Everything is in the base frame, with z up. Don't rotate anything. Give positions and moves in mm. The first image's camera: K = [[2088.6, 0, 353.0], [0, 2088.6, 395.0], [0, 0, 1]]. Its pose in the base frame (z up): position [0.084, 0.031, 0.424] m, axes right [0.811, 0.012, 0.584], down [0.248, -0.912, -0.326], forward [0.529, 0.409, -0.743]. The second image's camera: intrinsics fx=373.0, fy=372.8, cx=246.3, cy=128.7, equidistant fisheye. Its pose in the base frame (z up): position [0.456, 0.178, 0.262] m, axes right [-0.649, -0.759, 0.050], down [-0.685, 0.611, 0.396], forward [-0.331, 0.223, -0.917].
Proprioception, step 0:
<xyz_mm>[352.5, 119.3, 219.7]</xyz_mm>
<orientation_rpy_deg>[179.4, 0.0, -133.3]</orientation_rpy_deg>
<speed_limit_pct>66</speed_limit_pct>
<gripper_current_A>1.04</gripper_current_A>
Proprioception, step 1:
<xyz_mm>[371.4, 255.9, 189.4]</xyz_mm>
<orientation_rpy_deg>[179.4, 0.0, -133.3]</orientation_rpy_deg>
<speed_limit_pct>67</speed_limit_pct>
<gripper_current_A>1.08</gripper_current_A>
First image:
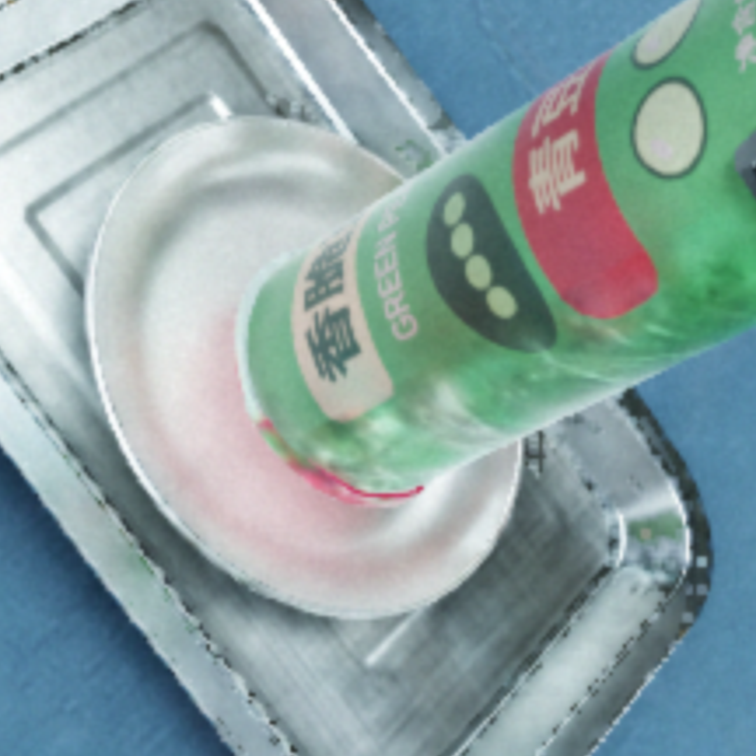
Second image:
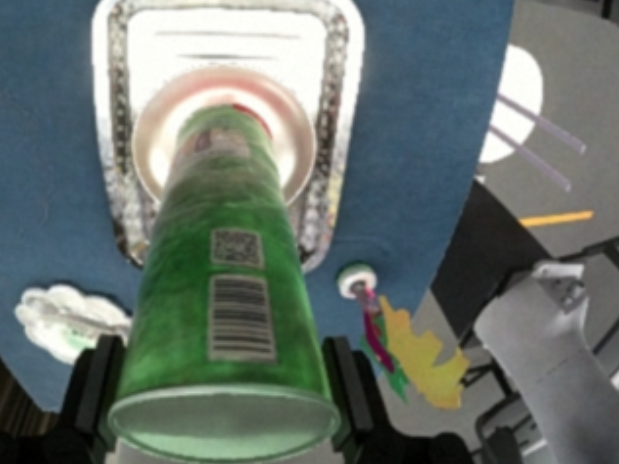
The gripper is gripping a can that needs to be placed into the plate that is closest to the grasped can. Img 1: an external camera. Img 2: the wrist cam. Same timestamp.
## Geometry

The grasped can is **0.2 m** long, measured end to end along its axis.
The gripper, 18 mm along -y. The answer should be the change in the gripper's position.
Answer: [0.0, -18.0, 0.0]
